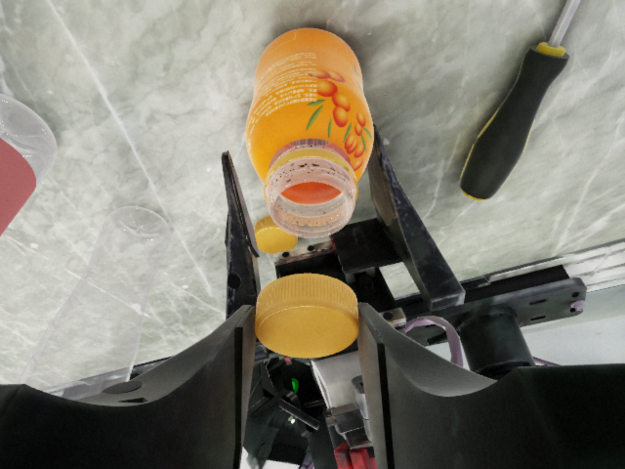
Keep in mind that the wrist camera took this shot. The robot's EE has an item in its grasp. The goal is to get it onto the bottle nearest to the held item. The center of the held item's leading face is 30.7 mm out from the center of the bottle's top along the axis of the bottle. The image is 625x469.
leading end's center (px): [307, 305]
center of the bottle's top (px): [311, 211]
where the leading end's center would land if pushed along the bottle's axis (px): [306, 246]

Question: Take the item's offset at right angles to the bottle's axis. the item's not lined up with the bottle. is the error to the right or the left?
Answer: to the left

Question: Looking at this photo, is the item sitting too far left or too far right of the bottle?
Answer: It's sitting too far left.

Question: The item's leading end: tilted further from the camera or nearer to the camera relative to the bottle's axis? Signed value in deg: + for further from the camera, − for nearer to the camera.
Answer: 5

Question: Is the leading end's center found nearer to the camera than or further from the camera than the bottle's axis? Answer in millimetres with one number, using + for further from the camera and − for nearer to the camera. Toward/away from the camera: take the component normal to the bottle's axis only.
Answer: 22.8

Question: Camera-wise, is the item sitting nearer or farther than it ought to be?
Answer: farther
